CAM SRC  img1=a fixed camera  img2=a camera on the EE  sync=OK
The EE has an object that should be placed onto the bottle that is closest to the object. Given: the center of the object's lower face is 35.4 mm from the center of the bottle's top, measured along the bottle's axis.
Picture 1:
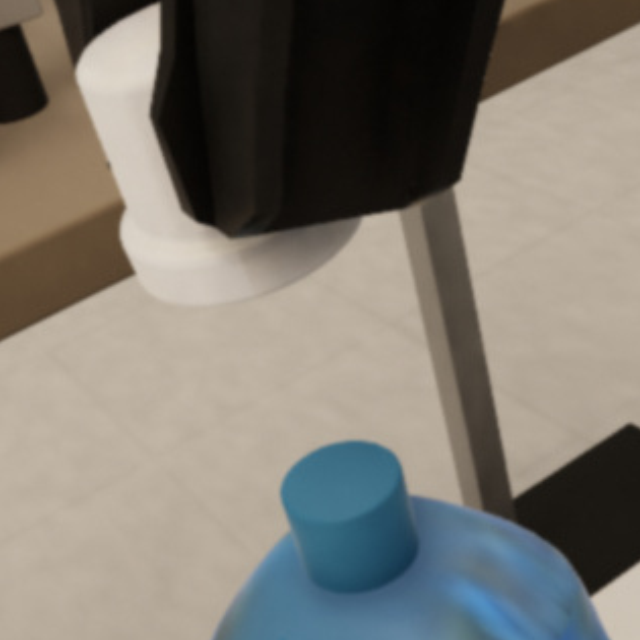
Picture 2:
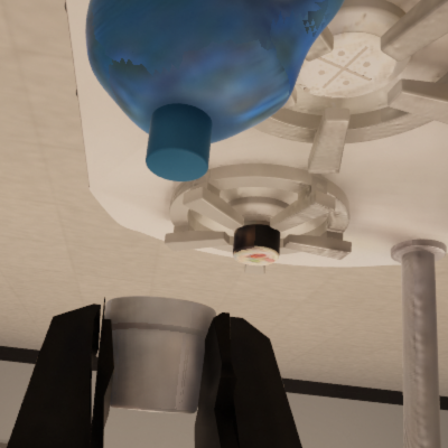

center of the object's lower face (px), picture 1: (251, 235)
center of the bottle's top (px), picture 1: (339, 478)
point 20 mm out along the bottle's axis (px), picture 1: (300, 345)
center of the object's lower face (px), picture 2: (161, 307)
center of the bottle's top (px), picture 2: (176, 166)
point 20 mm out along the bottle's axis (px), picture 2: (168, 242)
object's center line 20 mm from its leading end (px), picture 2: (153, 394)
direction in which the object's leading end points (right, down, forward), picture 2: [0.08, -0.98, 0.18]
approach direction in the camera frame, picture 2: [0.10, -0.96, 0.26]
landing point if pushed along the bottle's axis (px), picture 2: (176, 170)
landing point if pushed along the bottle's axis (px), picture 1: (327, 486)

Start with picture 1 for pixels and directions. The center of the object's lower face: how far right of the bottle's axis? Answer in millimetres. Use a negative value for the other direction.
-1.7

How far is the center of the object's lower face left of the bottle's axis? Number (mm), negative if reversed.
1.7

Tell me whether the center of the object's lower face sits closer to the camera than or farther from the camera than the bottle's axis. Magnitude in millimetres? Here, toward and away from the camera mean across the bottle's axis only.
closer, 0.9 mm

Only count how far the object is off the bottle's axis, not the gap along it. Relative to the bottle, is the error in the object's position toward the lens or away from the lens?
Toward the lens

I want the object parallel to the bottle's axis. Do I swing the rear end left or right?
right

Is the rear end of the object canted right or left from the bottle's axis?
left

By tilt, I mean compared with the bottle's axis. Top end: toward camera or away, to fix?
away

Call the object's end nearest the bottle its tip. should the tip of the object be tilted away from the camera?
no
